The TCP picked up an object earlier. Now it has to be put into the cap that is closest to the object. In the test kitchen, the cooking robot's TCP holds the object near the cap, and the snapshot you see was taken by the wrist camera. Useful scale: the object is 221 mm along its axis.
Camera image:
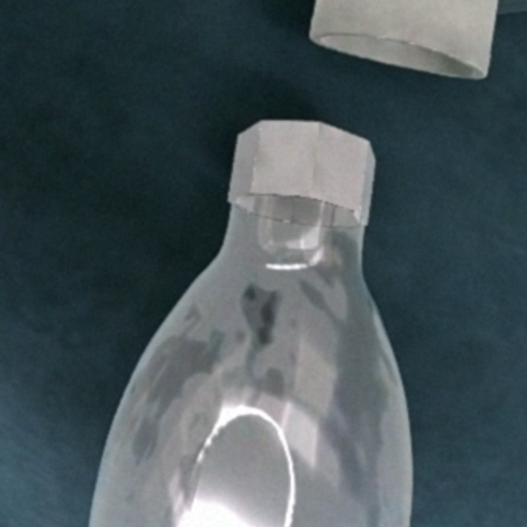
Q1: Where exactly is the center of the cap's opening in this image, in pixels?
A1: (398, 55)

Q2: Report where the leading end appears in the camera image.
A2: (308, 145)

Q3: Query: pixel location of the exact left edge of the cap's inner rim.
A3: (320, 40)

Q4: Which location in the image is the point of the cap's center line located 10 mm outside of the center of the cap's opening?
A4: (389, 104)

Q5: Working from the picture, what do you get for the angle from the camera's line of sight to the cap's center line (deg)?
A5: 81

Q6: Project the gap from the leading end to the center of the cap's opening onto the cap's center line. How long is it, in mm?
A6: 21.2 mm

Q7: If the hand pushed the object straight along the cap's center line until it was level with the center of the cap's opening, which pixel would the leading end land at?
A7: (323, 42)

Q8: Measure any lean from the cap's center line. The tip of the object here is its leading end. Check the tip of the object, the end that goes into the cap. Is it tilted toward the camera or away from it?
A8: Away from it

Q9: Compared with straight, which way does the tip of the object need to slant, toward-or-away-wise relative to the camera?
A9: Toward the camera

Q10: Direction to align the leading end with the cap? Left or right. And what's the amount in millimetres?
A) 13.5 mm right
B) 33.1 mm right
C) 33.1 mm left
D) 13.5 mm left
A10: A

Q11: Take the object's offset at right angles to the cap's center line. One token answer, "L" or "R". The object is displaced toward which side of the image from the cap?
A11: L

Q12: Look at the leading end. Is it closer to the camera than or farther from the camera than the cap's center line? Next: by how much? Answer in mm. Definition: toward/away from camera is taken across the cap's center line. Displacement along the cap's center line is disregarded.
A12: 2.2 mm farther

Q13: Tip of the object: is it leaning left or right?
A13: Left.

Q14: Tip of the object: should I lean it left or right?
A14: Right.
